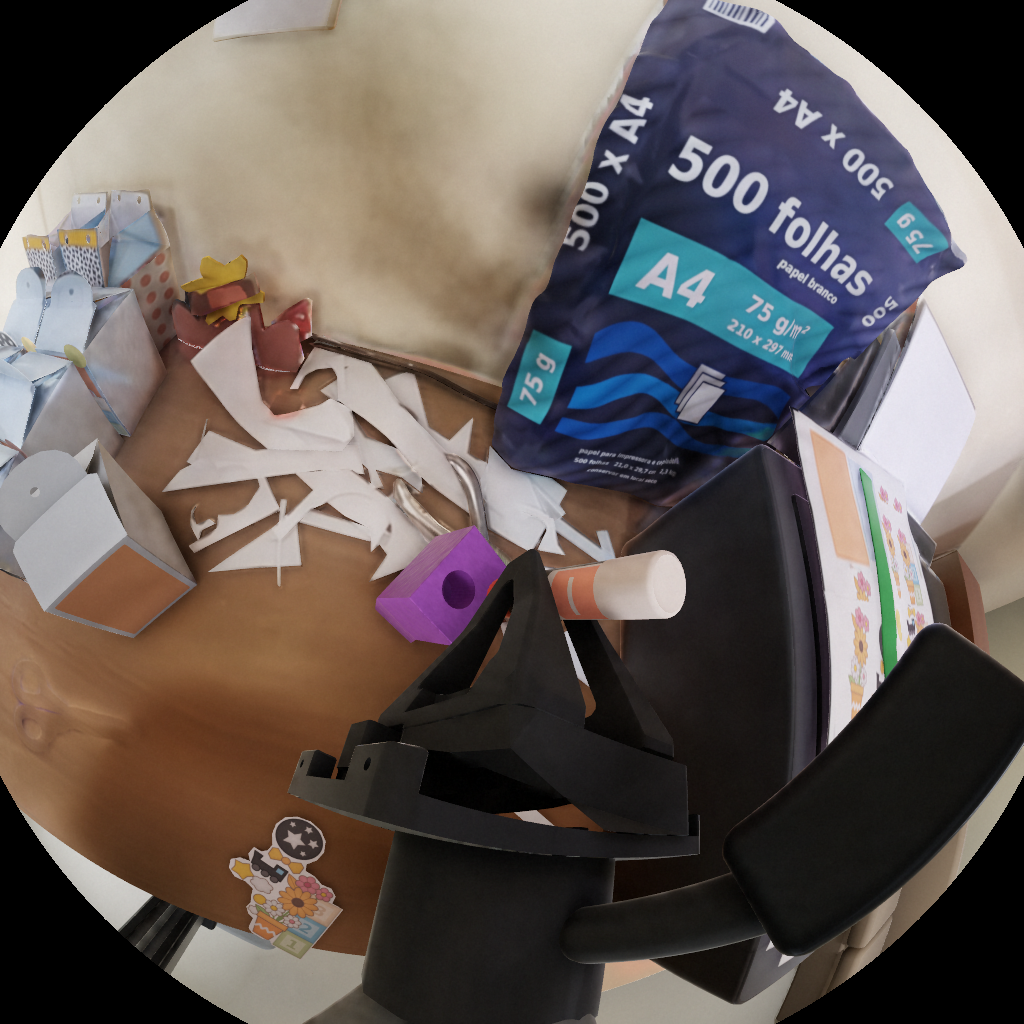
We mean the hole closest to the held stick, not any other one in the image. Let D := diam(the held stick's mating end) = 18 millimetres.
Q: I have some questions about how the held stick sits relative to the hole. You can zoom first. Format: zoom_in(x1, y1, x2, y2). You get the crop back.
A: zoom_in(360, 450, 620, 710)
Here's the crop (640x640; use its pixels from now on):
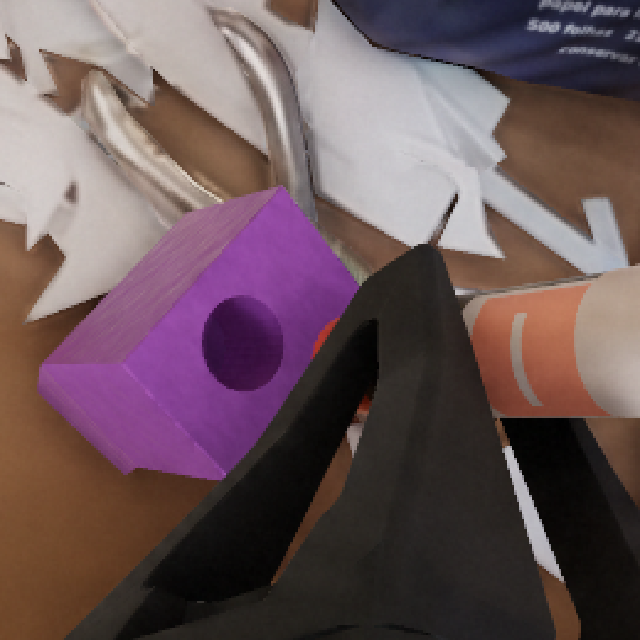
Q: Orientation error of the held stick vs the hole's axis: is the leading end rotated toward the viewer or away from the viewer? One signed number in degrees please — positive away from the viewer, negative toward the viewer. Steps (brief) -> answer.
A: Leading end at (351, 363)
50 mm back along its center line: (558, 348)
If it were straight, that would be at (586, 348)
The difference has a component of 26.7 px toward the viewer
At about 4.67 px/mm, that's 26.7 / 4.67 = 5.7 mm
Its back end leans asin(5.7 / 50) = 7° that way, so its leading end points away from the viewer
=> +7
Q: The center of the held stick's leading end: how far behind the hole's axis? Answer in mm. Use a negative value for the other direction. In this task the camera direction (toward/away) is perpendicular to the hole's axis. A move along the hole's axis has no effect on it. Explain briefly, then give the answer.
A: Leading end at (351, 363), hole at (243, 343)
Gap along the axis ≈ 30.1 mm
Pushed straight in, it lands at (255, 366)
Its miss has a component of 9.9 px away from the viewer
Scale that way ≈ 4.31 px/mm
Offset = 9.9 / 4.31 = 2.3 mm
=> +2.3
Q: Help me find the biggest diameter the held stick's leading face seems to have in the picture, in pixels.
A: 98 px
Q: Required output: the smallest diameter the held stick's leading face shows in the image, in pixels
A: 83 px
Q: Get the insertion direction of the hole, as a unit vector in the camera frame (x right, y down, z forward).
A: [-0.64, 0.19, 0.74]
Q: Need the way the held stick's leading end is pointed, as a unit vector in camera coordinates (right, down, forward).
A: [-0.55, 0.21, 0.81]
